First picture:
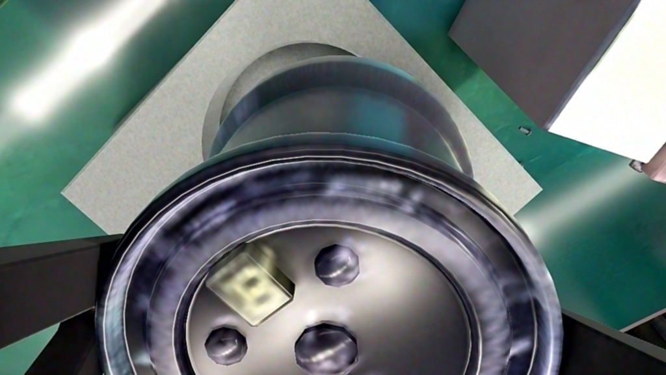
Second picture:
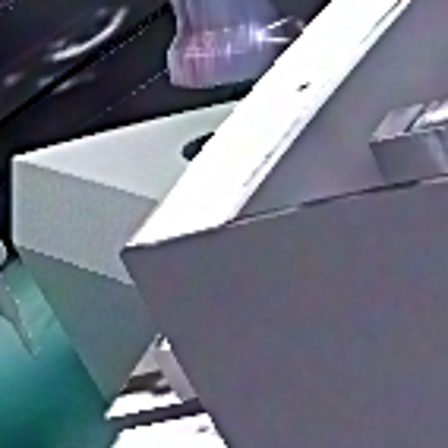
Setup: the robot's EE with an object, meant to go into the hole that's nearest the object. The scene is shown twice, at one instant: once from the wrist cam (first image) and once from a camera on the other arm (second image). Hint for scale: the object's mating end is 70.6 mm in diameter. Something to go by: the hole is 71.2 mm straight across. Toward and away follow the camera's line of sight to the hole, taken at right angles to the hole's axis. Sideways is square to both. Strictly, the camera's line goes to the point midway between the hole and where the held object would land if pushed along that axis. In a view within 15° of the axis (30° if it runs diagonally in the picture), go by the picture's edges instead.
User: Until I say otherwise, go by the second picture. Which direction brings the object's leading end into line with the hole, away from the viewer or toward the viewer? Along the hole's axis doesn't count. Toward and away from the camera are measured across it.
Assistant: away

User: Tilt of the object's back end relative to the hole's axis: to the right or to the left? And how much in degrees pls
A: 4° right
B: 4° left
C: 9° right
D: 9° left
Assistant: D

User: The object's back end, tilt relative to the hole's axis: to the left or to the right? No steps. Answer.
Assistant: left
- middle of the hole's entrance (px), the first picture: (306, 148)
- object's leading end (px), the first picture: (339, 181)
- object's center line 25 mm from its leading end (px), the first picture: (336, 223)
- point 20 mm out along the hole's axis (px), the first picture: (302, 159)
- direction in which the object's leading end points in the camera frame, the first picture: [0.04, -0.40, 0.91]
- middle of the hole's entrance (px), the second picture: (282, 144)
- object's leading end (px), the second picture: (275, 61)
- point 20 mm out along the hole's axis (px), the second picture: (287, 90)
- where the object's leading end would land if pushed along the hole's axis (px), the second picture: (267, 152)
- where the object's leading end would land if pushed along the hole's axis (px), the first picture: (338, 159)

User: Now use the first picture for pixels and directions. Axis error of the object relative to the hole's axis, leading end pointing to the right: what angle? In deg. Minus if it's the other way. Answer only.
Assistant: 2

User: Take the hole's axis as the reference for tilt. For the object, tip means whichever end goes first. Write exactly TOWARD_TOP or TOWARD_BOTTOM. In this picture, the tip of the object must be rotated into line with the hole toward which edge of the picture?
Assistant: TOWARD_BOTTOM

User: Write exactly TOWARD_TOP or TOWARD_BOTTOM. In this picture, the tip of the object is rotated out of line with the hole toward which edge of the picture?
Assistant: TOWARD_TOP
